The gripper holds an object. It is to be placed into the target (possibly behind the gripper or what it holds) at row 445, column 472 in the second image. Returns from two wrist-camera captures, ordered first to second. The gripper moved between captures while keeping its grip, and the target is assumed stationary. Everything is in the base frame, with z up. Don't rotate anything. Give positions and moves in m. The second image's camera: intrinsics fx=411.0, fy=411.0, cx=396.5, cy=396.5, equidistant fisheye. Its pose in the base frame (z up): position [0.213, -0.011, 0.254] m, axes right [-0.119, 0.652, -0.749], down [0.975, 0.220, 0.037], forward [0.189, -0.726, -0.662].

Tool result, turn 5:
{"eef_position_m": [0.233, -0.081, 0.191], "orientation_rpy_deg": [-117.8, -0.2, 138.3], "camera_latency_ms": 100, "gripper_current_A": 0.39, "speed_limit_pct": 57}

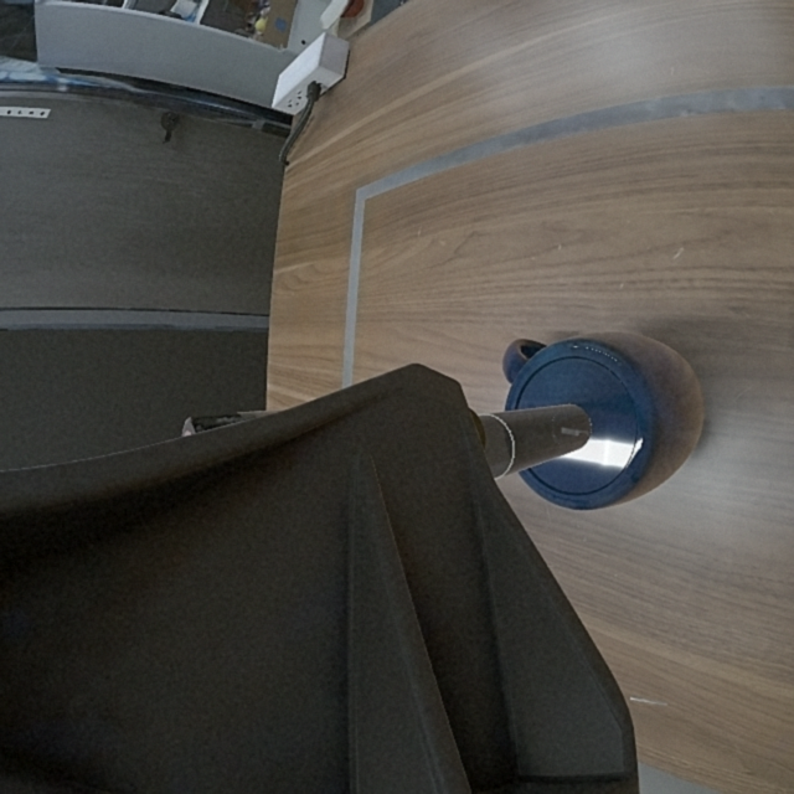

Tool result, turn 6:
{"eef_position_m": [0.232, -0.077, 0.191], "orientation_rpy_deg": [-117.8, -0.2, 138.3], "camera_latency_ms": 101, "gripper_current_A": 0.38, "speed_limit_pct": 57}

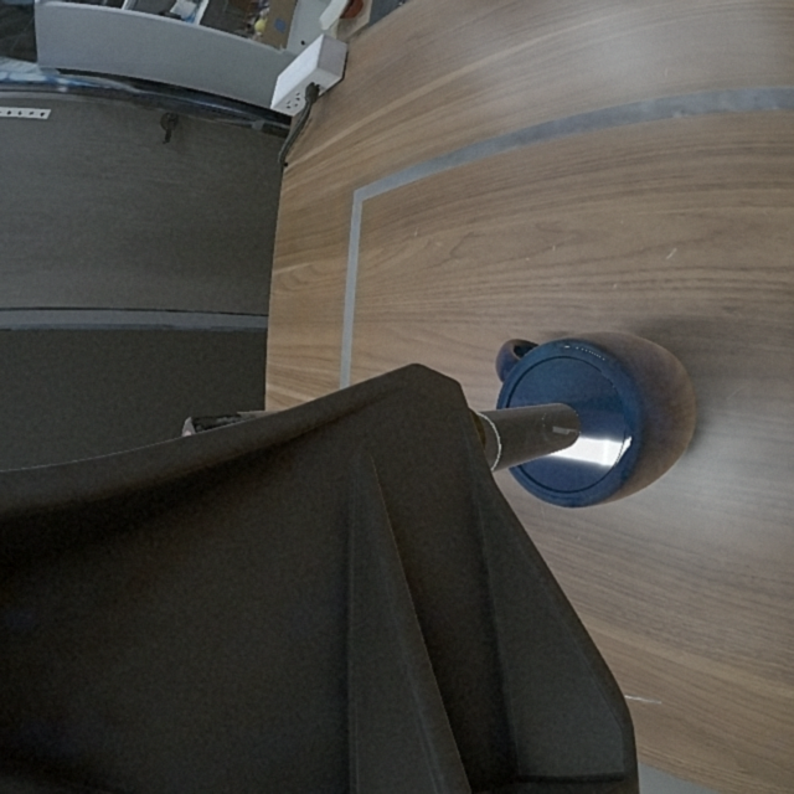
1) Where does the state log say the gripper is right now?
[0.232, -0.077, 0.191]
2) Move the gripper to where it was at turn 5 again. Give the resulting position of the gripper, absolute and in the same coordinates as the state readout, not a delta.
[0.233, -0.081, 0.191]
